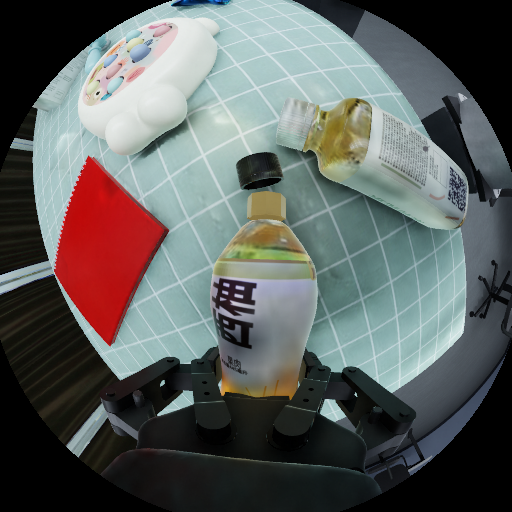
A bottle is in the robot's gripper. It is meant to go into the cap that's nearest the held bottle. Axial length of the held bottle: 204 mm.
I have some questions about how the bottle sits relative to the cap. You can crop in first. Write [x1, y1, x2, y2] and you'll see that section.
[150, 170, 360, 380]
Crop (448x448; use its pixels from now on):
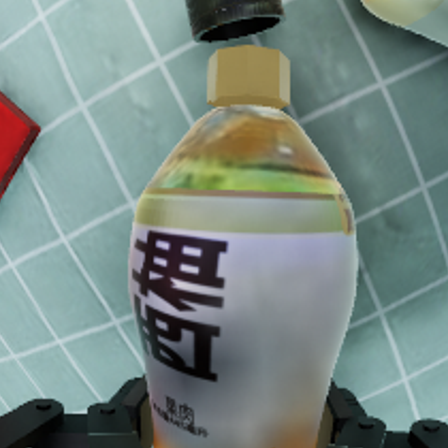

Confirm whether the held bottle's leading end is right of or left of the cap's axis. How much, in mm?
Right, 0.5 mm

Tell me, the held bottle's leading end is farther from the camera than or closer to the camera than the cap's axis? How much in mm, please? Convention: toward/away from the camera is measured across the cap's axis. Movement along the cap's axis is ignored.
Unclear from this view: probably between 10.0 mm closer and 4.0 mm farther. A closer look or another angle would help.

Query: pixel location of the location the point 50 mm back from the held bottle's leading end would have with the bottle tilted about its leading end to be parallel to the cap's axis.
[282, 211]

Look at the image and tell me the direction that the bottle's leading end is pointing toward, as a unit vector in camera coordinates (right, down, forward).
[0.03, -1.00, 0.03]

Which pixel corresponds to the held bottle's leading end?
[249, 59]

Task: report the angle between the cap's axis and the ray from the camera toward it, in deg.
78°

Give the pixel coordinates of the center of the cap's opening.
[239, 29]

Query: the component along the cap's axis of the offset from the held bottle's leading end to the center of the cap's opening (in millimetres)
10.7 mm

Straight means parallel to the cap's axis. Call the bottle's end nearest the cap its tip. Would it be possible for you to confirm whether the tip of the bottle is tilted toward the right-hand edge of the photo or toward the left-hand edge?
It is tilted toward the right-hand edge.

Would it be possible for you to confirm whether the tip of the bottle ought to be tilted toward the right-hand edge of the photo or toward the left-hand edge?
It ought to be tilted toward the left-hand edge.

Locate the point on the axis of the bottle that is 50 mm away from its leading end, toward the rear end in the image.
[244, 220]

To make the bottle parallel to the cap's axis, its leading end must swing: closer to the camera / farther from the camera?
Closer

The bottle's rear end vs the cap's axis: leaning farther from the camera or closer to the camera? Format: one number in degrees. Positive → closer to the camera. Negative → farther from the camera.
12

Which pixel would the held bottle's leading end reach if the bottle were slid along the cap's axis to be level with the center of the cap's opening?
[241, 27]
